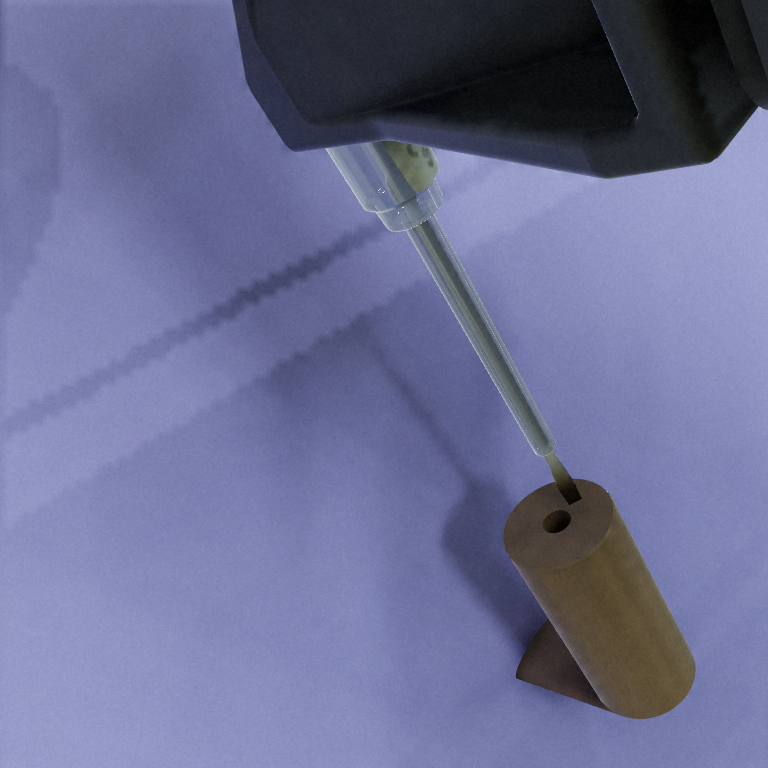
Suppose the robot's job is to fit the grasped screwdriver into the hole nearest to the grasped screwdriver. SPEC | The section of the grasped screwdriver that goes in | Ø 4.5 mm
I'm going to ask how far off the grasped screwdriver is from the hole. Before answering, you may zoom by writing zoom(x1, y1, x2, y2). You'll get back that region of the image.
zoom(500, 410, 670, 580)
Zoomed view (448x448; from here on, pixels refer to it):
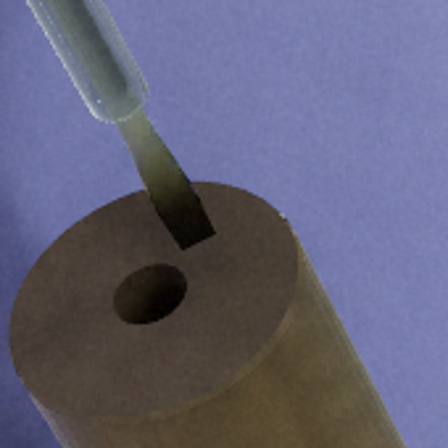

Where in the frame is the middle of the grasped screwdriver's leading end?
(197, 240)

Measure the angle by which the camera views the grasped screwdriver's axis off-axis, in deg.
48

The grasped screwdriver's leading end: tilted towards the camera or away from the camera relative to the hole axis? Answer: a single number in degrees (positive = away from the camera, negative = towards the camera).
0

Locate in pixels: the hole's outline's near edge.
(162, 318)

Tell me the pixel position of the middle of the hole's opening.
(149, 294)

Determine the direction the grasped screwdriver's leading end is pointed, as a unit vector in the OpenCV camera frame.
[0.48, 0.74, 0.48]

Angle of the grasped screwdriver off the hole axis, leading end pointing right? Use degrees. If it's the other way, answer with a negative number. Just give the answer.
0

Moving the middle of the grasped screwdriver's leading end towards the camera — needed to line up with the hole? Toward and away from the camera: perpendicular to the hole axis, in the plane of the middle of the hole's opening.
Yes

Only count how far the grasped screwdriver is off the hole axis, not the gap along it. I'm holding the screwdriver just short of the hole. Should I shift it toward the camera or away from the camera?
I should shift it toward the camera.

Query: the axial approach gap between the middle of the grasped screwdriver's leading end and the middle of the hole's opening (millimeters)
1.8

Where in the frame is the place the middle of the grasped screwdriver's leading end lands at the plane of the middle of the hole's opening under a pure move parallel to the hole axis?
(207, 257)
